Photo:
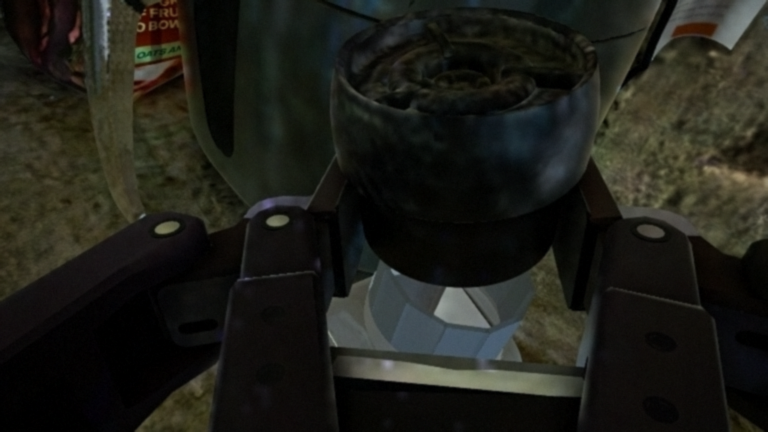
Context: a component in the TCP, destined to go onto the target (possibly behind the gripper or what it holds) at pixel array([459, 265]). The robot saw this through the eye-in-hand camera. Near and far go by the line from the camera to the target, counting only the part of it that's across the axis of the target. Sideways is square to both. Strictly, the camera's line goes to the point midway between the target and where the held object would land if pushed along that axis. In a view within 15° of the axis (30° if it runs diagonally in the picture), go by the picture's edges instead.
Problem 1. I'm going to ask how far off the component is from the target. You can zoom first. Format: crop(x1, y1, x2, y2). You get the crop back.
crop(320, 0, 750, 430)
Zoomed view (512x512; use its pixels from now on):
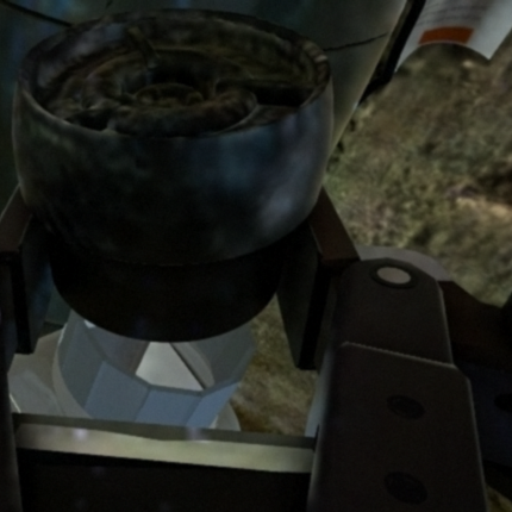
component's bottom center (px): [162, 258]
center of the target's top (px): [166, 316]
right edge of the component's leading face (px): [278, 285]
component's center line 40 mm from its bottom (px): [170, 74]
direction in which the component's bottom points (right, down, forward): [0.07, 0.74, 0.66]
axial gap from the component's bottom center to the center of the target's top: 13.8 mm
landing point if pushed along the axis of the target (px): [143, 302]
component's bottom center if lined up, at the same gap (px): [187, 272]
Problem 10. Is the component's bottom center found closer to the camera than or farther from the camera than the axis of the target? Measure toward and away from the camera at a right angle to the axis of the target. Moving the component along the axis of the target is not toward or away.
farther
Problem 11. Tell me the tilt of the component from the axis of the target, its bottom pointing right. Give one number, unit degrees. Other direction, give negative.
15
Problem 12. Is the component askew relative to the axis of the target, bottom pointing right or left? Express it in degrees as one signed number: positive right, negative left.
15
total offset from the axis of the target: 5.9 mm
